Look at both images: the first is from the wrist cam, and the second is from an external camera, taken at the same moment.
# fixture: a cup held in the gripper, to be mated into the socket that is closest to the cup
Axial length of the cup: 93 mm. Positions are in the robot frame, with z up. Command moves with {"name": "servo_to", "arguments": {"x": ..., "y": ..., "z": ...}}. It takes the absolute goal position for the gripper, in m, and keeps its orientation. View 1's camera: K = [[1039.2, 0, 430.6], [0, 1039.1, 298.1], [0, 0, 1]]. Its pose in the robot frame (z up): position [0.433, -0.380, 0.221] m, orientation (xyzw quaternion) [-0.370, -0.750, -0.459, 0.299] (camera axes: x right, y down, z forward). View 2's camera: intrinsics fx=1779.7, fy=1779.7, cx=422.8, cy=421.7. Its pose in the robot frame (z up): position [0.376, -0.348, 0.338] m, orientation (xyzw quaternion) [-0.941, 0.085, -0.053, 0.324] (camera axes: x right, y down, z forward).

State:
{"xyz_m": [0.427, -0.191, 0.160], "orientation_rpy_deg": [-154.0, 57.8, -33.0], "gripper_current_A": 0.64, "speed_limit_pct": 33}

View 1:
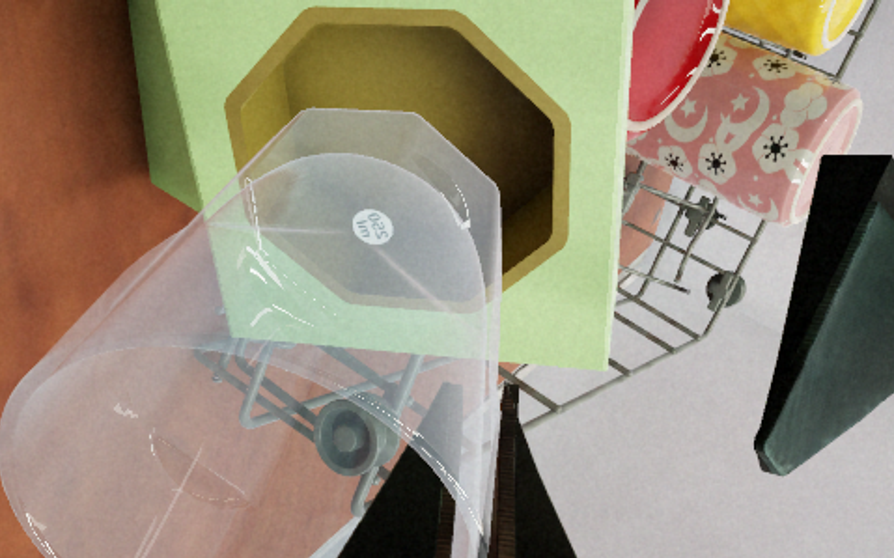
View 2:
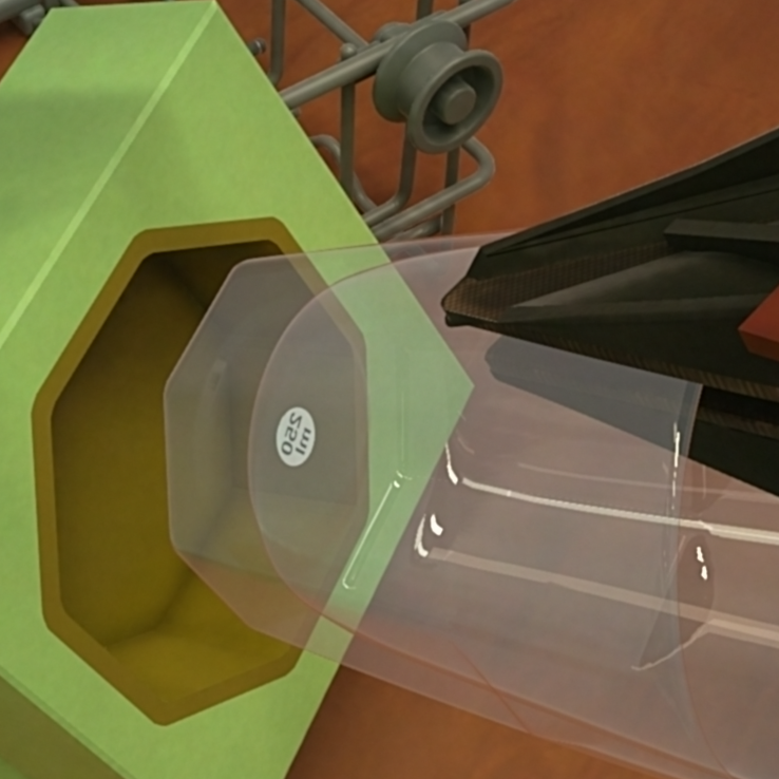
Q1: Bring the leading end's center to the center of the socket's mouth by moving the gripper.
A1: {"name": "servo_to", "arguments": {"x": 0.415, "y": -0.196, "z": 0.160}}
